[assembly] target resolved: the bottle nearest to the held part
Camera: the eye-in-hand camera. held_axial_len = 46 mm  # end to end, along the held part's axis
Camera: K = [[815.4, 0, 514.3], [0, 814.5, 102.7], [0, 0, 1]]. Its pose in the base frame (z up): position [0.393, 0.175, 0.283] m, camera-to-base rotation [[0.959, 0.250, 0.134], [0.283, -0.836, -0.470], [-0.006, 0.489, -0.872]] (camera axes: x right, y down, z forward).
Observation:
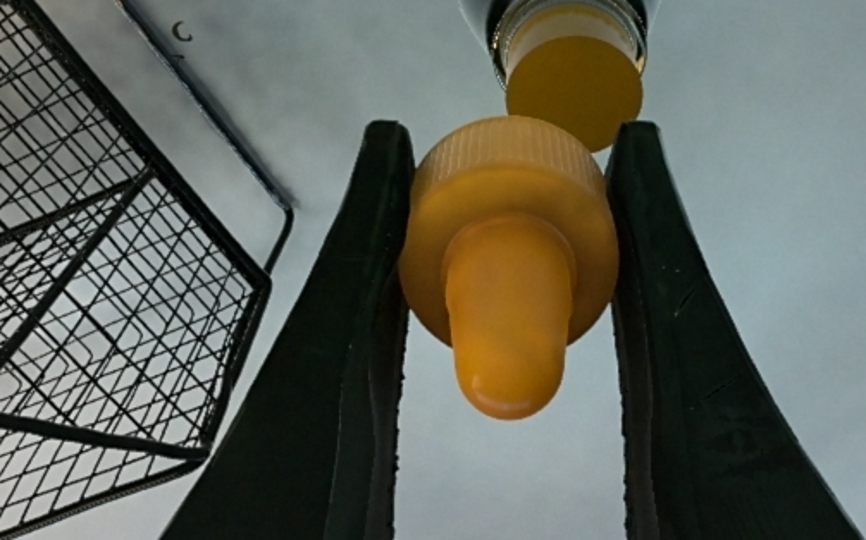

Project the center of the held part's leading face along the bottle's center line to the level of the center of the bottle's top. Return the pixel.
(510, 118)
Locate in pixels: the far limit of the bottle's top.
(575, 156)
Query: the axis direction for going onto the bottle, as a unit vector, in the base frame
[0.00, 0.00, -1.00]
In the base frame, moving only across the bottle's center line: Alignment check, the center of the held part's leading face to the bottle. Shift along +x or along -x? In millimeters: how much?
10 mm +x
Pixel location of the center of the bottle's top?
(573, 98)
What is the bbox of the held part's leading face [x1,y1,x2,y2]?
[407, 114, 609, 300]
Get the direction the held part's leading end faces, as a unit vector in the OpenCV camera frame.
[-0.02, -0.28, 0.96]
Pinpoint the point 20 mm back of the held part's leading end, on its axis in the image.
(510, 272)
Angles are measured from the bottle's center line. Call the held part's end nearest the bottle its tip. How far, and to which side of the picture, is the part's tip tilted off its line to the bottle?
2° to the left
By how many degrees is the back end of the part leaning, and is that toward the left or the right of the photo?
2°, toward the right.
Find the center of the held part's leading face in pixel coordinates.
(508, 210)
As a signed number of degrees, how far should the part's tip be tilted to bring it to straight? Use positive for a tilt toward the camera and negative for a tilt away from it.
+13°
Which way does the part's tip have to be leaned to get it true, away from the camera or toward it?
Toward
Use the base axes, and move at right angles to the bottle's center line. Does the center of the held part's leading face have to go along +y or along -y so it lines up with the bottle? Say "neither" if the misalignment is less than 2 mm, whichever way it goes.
+y
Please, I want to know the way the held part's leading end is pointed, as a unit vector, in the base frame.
[0.04, -0.22, -0.98]
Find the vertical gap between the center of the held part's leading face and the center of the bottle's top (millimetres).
29
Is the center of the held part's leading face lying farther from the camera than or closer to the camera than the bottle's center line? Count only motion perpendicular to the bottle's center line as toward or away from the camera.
farther
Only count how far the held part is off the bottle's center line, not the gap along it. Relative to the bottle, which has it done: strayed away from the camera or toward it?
away
